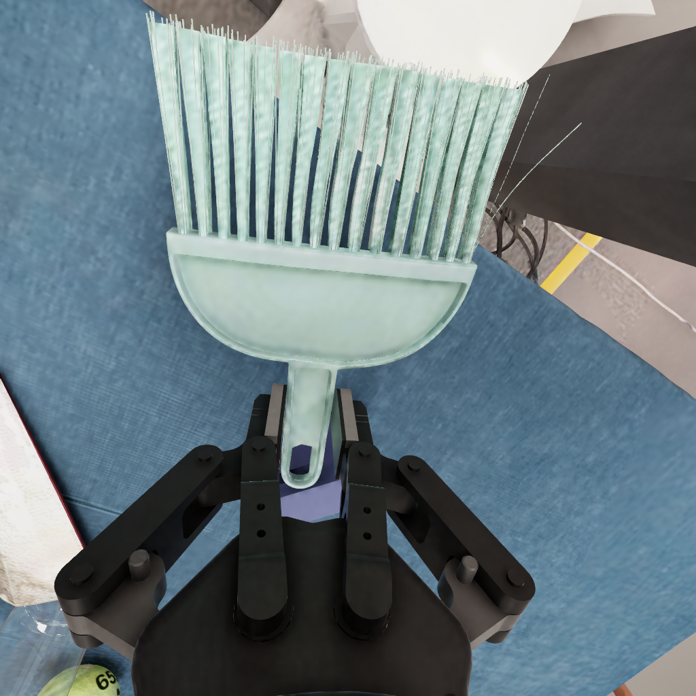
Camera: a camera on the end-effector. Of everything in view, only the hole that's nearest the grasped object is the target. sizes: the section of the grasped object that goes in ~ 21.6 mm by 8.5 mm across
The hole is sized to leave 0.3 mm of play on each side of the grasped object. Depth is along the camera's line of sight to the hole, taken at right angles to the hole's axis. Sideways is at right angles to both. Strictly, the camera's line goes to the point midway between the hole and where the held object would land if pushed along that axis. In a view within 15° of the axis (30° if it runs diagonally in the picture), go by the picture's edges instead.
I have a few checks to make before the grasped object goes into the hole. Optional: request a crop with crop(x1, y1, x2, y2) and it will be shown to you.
crop(190, 390, 370, 570)
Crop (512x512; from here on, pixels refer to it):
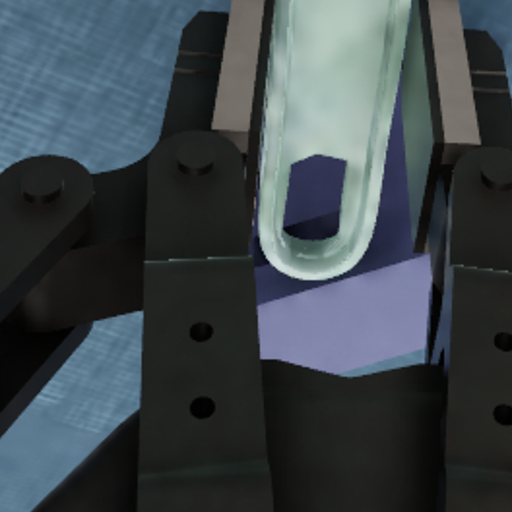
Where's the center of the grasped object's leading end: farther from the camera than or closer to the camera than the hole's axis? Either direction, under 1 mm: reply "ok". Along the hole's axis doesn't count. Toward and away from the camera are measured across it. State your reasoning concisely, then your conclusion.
Leading end at [310, 265], hole at [305, 236]
Gap along the axis ≈ 2.0 mm
Pushed straight in, it lands at [313, 273]
Its miss has a component of 36.0 px closer to the camera
Scale that way ≈ 3.46 px/mm
Offset = 36.0 / 3.46 = 10.4 mm
Answer: closer
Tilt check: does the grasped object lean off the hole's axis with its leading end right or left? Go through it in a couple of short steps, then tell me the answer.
Leading end at [310, 265]
50 mm back along its center line: [332, 57]
If it were straight, that would be at [214, 64]
The difference has a component of 108.2 px right
At about 5.95 px/mm, that's 108.2 / 5.95 = 18.2 mm
Its rear end leans asin(18.2 / 50) = 21° that way, so its leading end points left
Answer: left
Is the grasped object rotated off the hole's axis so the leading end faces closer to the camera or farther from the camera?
farther
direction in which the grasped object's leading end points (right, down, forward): [-0.13, 0.87, 0.48]
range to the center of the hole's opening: 25.0 cm
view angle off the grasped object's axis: 43°
